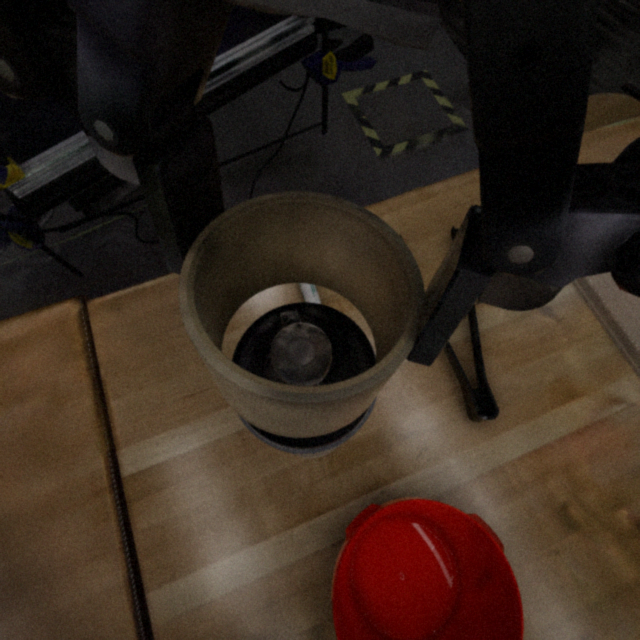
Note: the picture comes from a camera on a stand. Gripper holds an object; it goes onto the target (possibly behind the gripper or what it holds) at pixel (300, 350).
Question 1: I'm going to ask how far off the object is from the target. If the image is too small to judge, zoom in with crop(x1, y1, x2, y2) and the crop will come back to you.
crop(180, 220, 490, 530)
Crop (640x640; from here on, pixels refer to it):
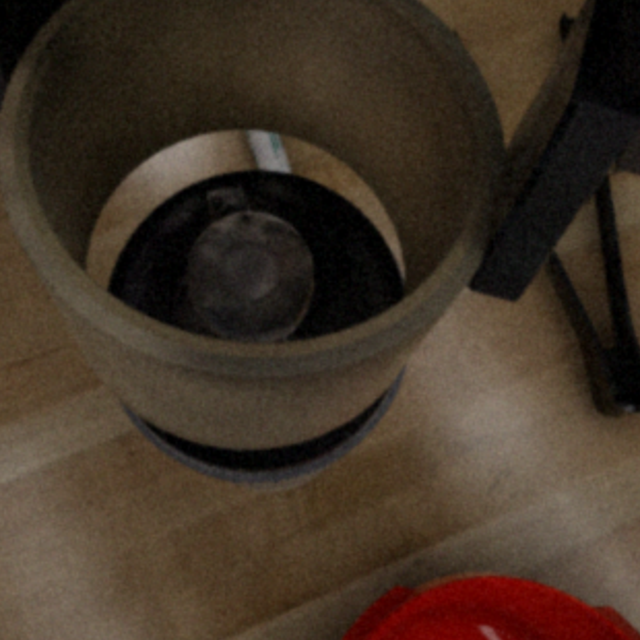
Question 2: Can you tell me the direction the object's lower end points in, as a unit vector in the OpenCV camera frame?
[-0.08, 0.45, 0.89]
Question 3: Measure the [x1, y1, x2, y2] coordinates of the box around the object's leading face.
[63, 114, 425, 449]
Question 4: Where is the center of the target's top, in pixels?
[249, 268]
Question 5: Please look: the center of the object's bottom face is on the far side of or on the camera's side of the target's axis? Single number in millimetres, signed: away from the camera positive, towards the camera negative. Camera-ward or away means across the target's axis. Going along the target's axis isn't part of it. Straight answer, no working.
-0.6
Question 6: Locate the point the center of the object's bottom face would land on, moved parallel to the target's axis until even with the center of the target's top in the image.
[249, 272]
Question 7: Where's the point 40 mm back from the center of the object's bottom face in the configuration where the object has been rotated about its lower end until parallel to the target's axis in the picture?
[233, 177]
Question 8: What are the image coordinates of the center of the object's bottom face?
[248, 264]
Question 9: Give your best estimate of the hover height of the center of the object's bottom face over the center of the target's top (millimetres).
4.8 mm
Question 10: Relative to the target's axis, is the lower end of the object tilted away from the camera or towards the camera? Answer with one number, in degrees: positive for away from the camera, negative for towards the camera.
-5
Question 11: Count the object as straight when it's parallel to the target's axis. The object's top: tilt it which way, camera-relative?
Toward the camera.
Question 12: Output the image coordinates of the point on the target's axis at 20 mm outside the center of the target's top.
[243, 234]
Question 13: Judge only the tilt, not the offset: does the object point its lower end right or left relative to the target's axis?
Left
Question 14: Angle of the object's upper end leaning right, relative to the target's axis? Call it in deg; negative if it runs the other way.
5
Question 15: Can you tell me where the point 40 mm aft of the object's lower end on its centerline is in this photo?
[258, 150]
